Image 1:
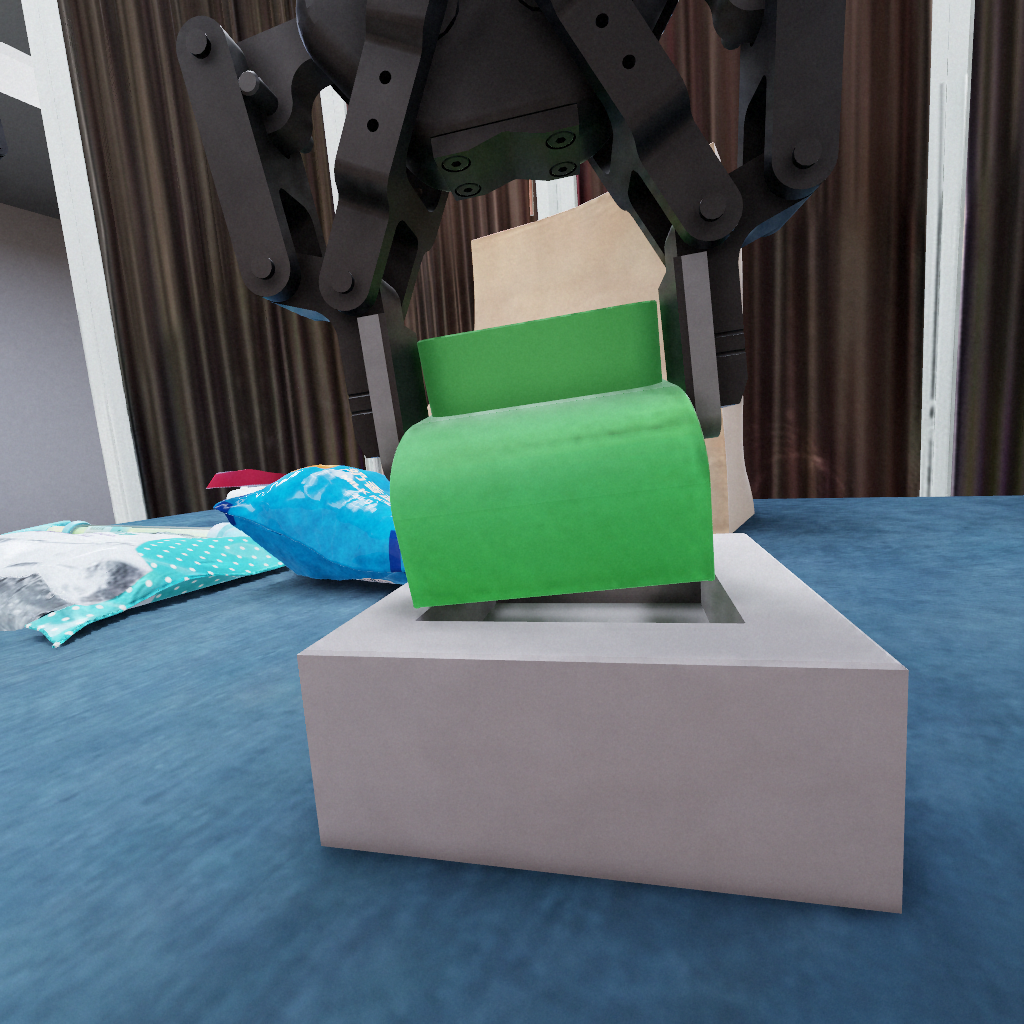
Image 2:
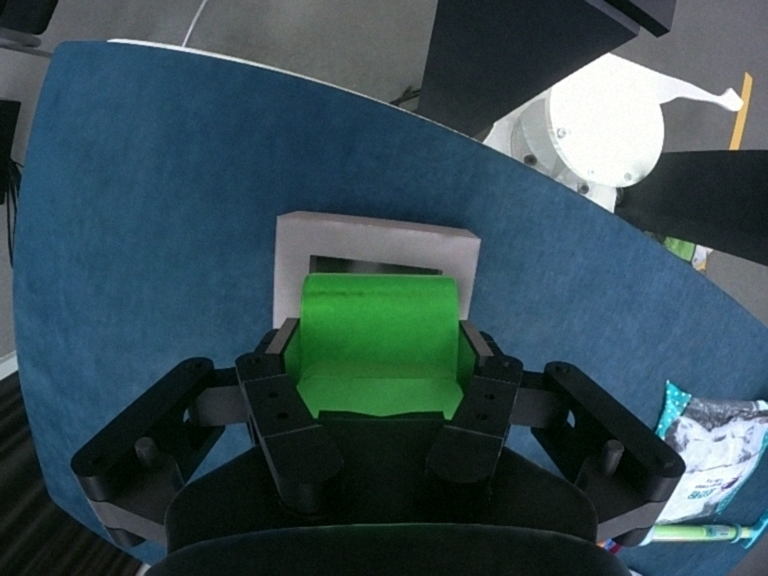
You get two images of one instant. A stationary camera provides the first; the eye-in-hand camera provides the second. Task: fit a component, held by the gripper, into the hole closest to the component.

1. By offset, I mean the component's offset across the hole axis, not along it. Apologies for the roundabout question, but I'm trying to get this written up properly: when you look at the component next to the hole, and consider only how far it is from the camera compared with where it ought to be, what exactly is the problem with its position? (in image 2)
It's too far from the camera
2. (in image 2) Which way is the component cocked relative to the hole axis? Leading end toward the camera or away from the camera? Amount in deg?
11° away
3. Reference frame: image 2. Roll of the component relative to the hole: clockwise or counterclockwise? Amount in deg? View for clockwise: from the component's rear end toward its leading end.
5° counterclockwise
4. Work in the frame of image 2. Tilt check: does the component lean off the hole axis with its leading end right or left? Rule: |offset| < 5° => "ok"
ok
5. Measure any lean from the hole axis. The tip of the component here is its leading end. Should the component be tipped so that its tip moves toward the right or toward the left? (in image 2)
Its tip should move toward the right.
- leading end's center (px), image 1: (560, 540)
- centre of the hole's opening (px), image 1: (582, 578)
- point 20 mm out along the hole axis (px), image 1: (578, 501)
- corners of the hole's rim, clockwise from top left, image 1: (414, 621), (492, 554), (699, 549), (745, 623)
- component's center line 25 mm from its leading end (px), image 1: (547, 446)
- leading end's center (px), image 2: (378, 338)
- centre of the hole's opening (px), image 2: (369, 324)
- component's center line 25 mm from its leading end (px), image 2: (378, 351)
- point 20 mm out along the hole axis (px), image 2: (365, 340)
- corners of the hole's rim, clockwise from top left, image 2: (309, 254), (442, 270), (423, 387), (304, 372)
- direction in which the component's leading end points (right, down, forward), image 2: [-0.02, -0.08, 1.00]
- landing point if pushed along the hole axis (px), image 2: (379, 330)
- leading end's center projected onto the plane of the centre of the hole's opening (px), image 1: (563, 576)
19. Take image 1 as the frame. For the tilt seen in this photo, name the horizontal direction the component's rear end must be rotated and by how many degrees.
Right, 4°
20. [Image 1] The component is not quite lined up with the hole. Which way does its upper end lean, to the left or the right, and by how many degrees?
To the left, 4°
